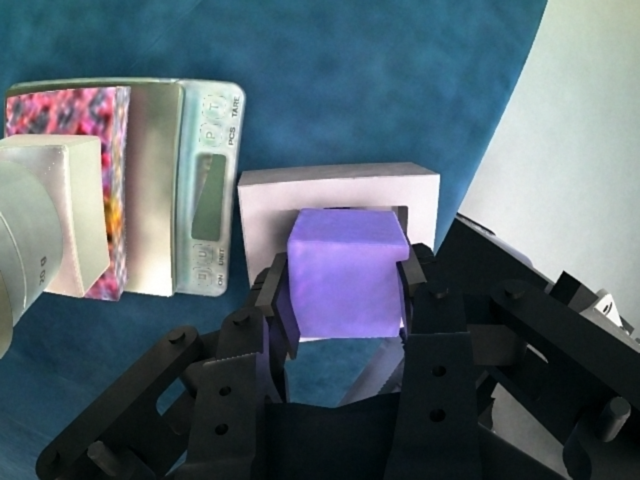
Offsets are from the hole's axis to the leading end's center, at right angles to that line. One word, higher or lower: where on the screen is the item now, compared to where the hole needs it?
higher
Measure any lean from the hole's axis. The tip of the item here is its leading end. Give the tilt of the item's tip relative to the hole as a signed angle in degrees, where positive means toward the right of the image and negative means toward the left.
+13°
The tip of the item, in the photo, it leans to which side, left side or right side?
right
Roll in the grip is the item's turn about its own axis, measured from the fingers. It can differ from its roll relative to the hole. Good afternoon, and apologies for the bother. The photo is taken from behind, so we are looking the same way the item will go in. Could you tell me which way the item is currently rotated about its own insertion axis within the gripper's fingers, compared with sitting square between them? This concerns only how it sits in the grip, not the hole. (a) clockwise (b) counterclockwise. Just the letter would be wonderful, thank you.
a
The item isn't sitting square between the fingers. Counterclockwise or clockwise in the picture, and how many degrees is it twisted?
Clockwise, 10°
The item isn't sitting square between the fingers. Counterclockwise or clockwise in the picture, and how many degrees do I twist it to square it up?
Counterclockwise, 10°
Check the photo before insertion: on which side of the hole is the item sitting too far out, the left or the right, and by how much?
The left, 9.6 mm
